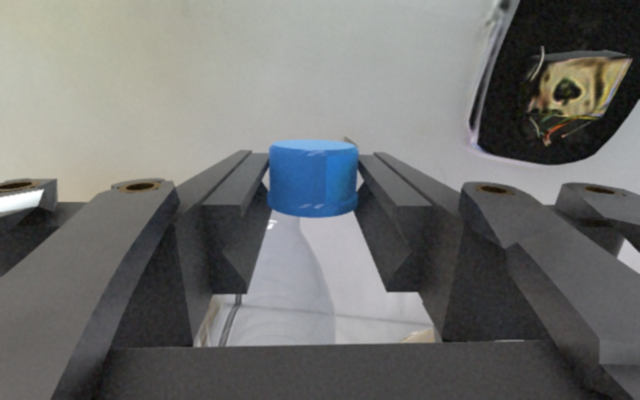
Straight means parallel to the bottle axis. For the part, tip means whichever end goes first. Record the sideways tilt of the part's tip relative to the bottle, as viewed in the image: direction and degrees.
Right, 2°
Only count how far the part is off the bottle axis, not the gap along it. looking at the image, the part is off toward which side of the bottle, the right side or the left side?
the right side
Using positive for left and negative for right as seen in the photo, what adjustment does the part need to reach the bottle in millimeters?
+17.0 mm
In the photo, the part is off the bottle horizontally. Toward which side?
The right side
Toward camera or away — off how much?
7.1 mm toward the camera.
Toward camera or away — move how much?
7.1 mm away from the camera.
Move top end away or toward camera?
toward
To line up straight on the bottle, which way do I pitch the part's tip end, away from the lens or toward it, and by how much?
Away from the lens, 17°
